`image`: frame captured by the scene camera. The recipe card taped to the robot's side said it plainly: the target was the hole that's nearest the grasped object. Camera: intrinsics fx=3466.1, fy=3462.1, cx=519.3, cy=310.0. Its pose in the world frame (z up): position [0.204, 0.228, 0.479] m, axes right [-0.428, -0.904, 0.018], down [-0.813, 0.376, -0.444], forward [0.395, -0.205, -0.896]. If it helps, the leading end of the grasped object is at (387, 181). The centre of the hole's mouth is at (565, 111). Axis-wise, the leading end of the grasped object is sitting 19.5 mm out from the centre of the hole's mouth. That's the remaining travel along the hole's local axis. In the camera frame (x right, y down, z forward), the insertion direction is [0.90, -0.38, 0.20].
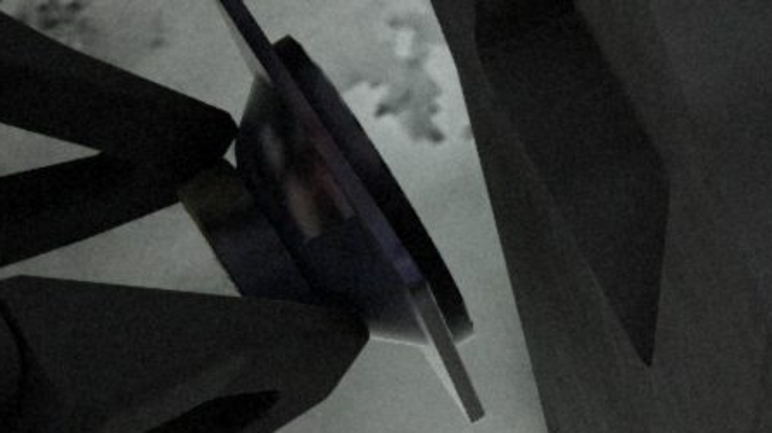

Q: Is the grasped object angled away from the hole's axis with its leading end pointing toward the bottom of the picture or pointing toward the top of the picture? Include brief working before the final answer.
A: Leading end at (387, 181)
20 mm back along its center line: (259, 261)
If it were straight, that would be at (248, 237)
The difference has a component of 25.6 px toward the bottom of the picture
At about 7.6 px/mm, that's 25.6 / 7.6 = 3.4 mm
Its back end leans asin(3.4 / 20) = 10° that way, so its leading end points toward the top of the picture
Answer: Up
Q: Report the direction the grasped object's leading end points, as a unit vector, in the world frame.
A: [0.10, -0.98, 0.18]
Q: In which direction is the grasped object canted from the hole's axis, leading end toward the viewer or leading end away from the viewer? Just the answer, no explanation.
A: Toward
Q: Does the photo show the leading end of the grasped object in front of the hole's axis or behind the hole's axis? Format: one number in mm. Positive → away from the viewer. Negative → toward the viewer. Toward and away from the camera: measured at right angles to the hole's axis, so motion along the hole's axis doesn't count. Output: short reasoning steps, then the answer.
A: Leading end at (387, 181), hole at (565, 111)
Gap along the axis ≈ 19.5 mm
Pushed straight in, it lands at (520, 127)
Its miss has a component of 47.8 px away from the viewer
Scale that way ≈ 1.78 px/mm
Offset = 47.8 / 1.78 = 26.9 mm
Answer: 26.9
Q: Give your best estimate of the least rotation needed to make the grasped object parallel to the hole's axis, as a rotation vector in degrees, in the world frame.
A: [10, 0, -6]
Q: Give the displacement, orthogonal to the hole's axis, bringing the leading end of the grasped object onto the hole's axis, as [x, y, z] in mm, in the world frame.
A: [-12.2, 0.0, 23.9]
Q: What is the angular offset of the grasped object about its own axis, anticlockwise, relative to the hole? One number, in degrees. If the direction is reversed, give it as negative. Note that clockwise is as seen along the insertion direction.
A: 0
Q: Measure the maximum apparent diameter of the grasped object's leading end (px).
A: 353 px
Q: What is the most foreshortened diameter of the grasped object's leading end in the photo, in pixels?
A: 24 px
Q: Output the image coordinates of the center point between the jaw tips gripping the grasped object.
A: (281, 252)
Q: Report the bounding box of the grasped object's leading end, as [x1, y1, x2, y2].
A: [294, 30, 482, 331]
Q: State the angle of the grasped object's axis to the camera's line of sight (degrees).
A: 86 degrees
